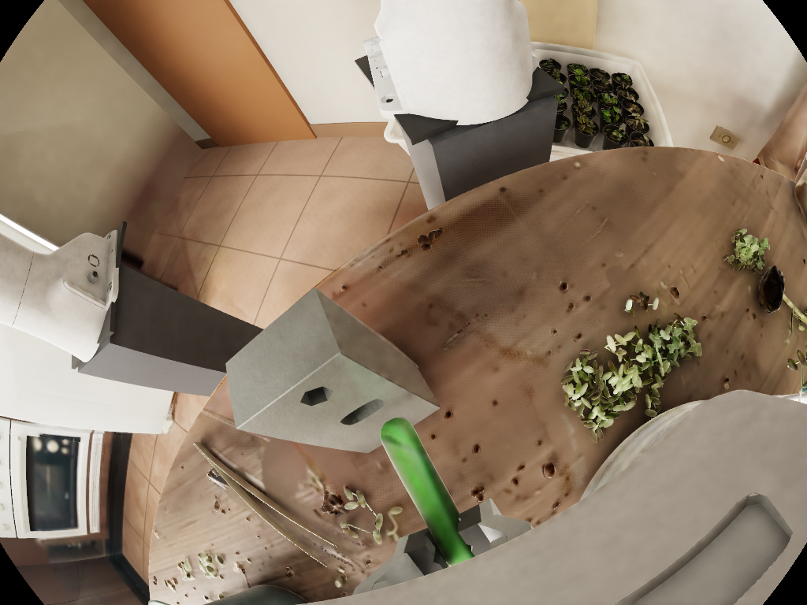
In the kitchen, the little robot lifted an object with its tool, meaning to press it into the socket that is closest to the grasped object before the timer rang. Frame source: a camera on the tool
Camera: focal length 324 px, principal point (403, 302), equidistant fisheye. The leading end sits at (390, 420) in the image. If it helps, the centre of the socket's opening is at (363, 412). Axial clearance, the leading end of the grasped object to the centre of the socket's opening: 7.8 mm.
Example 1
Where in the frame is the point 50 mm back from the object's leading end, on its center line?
(443, 522)
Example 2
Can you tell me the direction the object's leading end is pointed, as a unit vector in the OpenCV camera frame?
[-0.43, -0.76, 0.49]
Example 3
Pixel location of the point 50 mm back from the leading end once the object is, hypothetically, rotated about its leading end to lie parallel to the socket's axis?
(445, 523)
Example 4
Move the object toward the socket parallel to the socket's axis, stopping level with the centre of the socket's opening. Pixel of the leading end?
(383, 405)
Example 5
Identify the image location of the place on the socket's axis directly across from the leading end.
(369, 427)
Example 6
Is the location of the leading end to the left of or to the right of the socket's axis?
Right
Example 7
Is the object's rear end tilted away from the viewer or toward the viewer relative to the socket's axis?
Away
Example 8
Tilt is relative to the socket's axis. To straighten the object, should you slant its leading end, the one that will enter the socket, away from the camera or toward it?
away
